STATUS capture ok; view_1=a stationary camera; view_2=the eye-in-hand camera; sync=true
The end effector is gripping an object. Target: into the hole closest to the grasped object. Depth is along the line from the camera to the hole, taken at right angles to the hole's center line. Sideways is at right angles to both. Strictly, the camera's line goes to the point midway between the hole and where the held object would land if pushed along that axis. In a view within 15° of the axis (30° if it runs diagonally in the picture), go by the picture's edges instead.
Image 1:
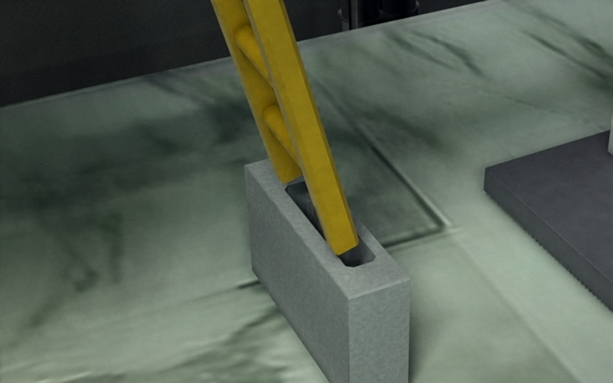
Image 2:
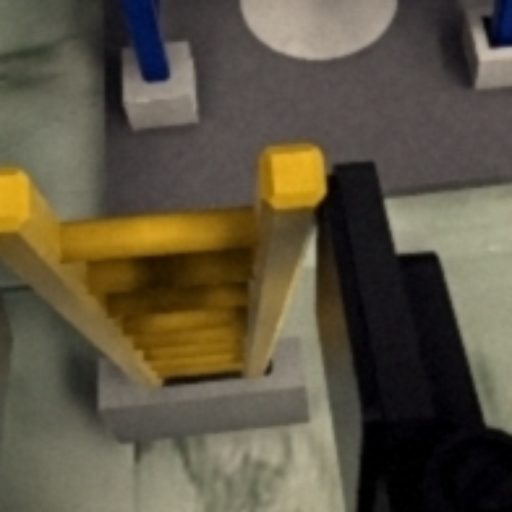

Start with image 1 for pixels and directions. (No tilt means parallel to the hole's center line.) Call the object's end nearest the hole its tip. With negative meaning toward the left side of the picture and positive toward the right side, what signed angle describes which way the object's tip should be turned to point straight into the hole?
-12°
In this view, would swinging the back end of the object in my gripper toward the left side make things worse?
Yes
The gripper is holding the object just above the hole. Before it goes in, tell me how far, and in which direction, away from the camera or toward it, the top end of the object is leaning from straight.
10 degrees, toward the camera
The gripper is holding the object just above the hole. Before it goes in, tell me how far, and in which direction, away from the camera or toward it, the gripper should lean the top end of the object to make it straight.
10 degrees, away from the camera
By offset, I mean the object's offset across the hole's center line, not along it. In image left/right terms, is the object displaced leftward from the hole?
Yes
